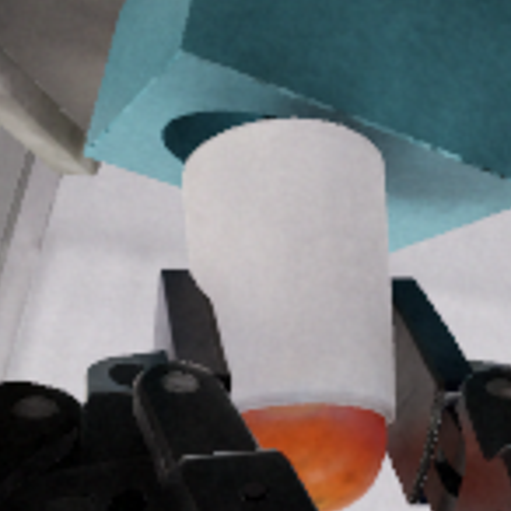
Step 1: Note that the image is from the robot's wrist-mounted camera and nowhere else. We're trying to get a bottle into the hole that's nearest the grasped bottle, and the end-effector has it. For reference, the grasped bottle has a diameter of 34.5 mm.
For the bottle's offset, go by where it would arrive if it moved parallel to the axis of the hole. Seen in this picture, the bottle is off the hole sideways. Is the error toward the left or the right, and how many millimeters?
Toward the right, 4.2 mm
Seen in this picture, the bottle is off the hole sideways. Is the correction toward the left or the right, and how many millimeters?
Toward the left, 4.2 mm
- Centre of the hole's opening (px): (260, 156)
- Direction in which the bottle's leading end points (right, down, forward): [0.03, -0.90, 0.44]
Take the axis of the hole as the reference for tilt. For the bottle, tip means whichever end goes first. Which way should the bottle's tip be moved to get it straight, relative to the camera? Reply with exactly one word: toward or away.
toward
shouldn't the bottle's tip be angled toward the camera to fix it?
yes
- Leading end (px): (282, 168)
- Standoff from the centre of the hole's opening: 5.9 mm
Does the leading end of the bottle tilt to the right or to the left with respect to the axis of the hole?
Left
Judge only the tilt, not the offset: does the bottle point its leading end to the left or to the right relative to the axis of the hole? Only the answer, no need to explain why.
Left
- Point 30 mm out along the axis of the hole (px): (228, 312)
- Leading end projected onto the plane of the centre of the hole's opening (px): (288, 136)
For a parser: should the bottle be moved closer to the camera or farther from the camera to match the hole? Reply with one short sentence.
It should be moved farther from the camera.
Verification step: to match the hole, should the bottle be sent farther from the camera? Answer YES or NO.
YES
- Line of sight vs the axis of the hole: 68.5°
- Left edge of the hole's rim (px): (161, 136)
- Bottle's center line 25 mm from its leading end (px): (291, 304)
